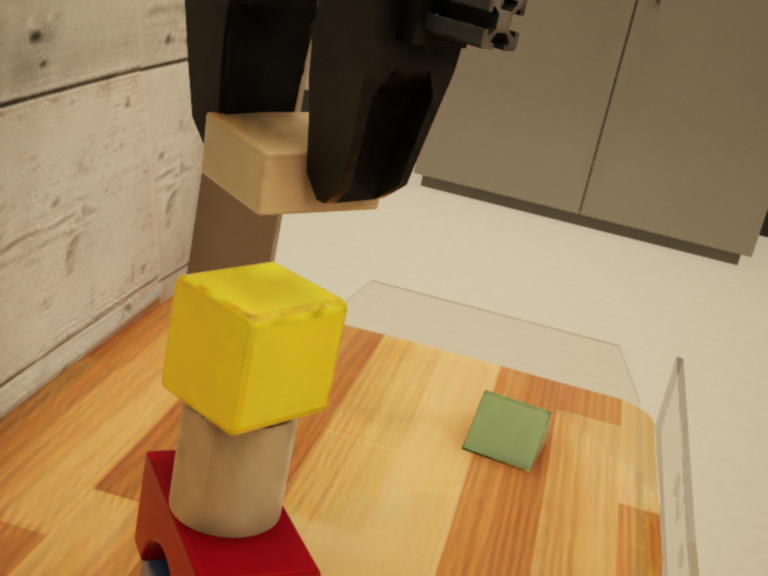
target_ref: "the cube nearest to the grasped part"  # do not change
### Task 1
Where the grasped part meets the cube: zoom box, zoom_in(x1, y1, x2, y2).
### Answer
zoom_in(130, 50, 480, 400)
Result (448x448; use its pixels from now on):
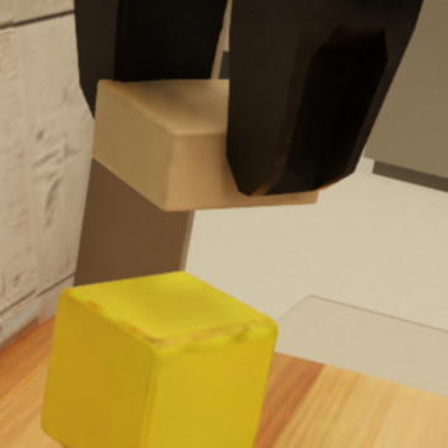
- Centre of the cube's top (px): (172, 302)
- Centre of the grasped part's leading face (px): (202, 180)
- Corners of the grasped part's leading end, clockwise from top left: (89, 156), (235, 153), (318, 205), (164, 213)
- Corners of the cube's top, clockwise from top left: (60, 282), (185, 266), (282, 321), (157, 343)
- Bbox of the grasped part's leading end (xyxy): [89, 153, 318, 213]
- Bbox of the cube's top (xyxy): [60, 266, 282, 343]
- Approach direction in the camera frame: [-0.20, 0.92, 0.34]
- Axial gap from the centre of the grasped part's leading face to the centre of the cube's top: 24 mm
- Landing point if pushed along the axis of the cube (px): (180, 307)
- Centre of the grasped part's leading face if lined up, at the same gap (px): (194, 175)
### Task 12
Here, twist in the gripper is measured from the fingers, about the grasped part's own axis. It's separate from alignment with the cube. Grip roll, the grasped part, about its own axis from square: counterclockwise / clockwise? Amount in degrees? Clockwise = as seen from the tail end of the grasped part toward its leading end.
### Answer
11° clockwise
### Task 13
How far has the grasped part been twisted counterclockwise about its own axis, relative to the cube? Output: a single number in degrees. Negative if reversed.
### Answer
-13
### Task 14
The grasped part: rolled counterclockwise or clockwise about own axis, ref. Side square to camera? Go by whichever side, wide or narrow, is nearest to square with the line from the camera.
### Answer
Counterclockwise
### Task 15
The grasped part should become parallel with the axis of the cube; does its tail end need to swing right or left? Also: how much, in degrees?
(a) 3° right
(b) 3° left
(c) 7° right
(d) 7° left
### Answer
a
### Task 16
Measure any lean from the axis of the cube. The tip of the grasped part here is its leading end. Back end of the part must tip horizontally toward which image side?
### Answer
Right
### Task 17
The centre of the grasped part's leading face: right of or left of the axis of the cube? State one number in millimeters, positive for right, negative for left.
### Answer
2
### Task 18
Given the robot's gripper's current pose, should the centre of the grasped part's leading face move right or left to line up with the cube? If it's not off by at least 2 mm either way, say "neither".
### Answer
neither
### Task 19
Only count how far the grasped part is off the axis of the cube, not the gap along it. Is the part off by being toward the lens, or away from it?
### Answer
Toward the lens, 2 mm.
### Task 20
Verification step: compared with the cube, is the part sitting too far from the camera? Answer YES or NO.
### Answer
NO
